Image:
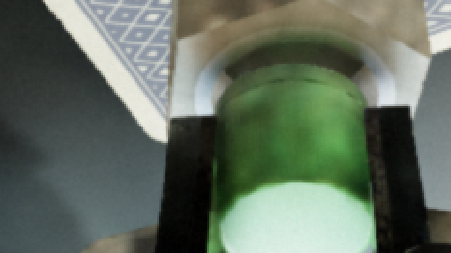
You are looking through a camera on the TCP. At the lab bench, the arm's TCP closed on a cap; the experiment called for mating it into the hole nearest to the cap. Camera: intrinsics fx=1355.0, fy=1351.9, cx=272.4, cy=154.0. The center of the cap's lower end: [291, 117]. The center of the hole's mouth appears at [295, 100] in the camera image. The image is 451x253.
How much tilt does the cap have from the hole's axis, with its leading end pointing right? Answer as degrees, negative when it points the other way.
0
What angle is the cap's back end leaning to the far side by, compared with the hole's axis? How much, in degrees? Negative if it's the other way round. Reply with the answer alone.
+2
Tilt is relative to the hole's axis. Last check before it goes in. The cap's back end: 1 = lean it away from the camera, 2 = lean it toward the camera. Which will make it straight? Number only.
2
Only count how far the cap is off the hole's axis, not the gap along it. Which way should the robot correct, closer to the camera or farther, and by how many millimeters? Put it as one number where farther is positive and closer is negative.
-2 mm
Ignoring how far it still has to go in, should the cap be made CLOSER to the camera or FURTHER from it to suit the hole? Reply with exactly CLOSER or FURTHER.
CLOSER
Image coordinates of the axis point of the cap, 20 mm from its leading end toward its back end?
[295, 216]
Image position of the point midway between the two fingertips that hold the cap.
[295, 159]
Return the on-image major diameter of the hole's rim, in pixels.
168 px
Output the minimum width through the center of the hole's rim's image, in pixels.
117 px
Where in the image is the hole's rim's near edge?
[292, 38]
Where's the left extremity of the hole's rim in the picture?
[211, 104]
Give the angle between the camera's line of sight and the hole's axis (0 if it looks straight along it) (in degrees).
46°
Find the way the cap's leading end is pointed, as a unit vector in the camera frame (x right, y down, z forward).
[-0.02, -0.76, 0.65]
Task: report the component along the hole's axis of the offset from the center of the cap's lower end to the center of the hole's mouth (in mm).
1 mm
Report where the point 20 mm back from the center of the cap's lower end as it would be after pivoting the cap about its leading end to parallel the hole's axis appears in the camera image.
[295, 213]
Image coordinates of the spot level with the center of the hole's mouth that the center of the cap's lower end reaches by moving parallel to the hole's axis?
[291, 111]
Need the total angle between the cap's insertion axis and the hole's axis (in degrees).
2°
